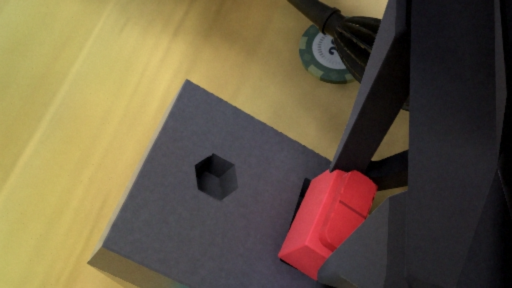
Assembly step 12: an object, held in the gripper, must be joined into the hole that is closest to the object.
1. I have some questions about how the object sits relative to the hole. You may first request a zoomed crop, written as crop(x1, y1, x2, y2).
crop(210, 98, 400, 288)
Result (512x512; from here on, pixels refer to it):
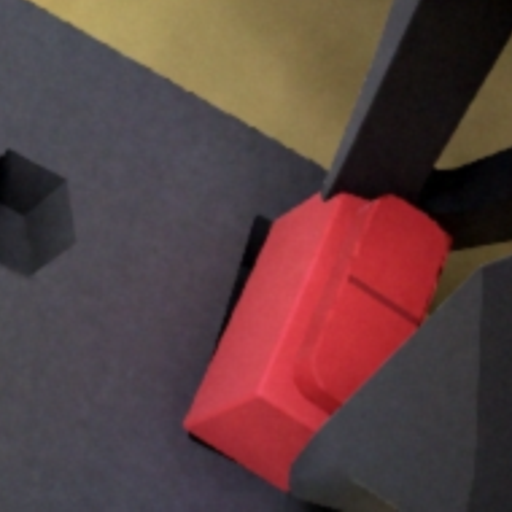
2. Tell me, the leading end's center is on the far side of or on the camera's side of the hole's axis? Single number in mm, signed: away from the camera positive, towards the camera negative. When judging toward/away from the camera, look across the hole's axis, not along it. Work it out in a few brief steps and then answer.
Leading end at [281, 350], hole at [277, 348]
Gap along the axis ≈ 2.0 mm
Pushed straight in, it lands at [272, 354]
Its miss has a component of 6.7 px towards the camera
Scale that way ≈ 6.5 px/mm
Offset = 6.7 / 6.5 = 1.0 mm
=> -1.0
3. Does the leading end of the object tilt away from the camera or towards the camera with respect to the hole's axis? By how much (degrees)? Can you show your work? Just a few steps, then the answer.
If it were straight, the object would be seen about 35° from end-on
It's seen about 32° from end-on
Its back end leans 35 - 32 = 3° towards the camera, so its leading end points away from the camera
=> 3 degrees away
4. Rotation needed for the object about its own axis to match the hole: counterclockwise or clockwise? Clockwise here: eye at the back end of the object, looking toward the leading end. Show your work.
Across its leading end, its midline runs from [230, 318] to [331, 383]
Matched to the hole, that would run from [228, 324] to [333, 377]
So it's rolled about 6° clockwise
=> counterclockwise
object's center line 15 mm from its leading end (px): [342, 320]
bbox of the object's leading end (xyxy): [181, 218, 371, 493]
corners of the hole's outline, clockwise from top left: [256, 212], [357, 268], [300, 494], [187, 437]
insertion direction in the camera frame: [-0.43, 0.37, 0.82]
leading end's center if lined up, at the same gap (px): [285, 344]
